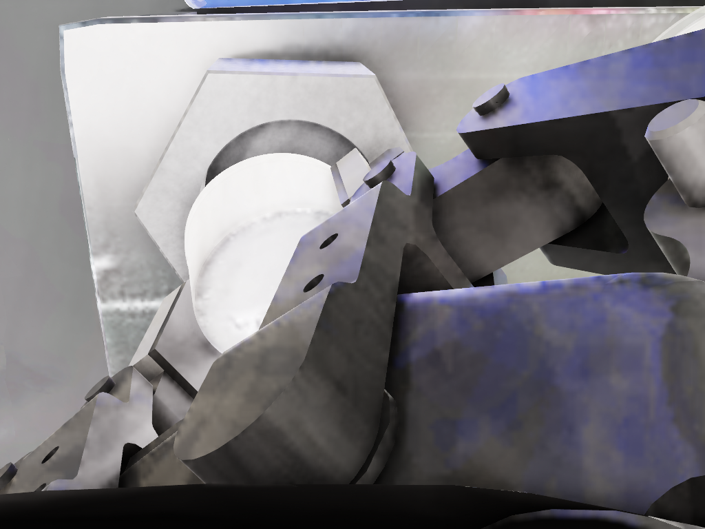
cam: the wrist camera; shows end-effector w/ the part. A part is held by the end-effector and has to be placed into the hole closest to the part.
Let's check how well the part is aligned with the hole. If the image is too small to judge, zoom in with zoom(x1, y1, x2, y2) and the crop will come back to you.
zoom(90, 30, 480, 420)
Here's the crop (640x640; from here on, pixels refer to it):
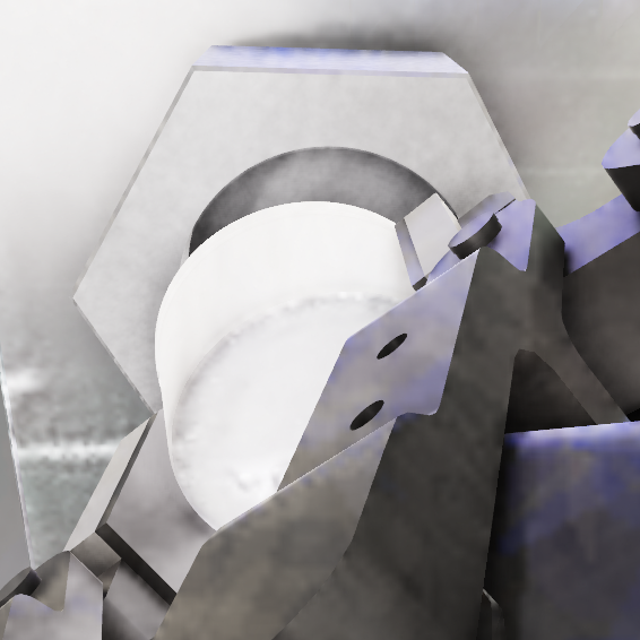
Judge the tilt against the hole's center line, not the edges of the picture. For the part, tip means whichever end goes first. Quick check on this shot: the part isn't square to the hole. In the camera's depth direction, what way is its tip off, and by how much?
Toward the camera, 10°
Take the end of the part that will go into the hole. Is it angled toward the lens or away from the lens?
Toward the lens
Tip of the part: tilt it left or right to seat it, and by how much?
Right by 8°
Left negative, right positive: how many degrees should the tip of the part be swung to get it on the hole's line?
8°
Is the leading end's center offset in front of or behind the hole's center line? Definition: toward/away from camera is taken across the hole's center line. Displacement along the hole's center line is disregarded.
behind
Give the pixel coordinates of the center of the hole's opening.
(331, 299)
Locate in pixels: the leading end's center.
(308, 341)
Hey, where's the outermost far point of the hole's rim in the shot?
(334, 437)
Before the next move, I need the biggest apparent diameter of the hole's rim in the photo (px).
302
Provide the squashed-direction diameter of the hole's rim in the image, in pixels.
289
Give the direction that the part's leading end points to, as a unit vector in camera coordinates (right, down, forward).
[-0.23, -0.52, 0.82]
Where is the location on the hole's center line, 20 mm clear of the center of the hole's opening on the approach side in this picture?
(334, 348)
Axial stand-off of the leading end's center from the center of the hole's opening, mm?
5.0 mm
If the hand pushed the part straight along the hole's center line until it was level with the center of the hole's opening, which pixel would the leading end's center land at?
(308, 329)
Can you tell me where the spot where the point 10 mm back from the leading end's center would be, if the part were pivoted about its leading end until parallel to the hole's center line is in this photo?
(308, 367)
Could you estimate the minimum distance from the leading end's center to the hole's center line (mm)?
5.4
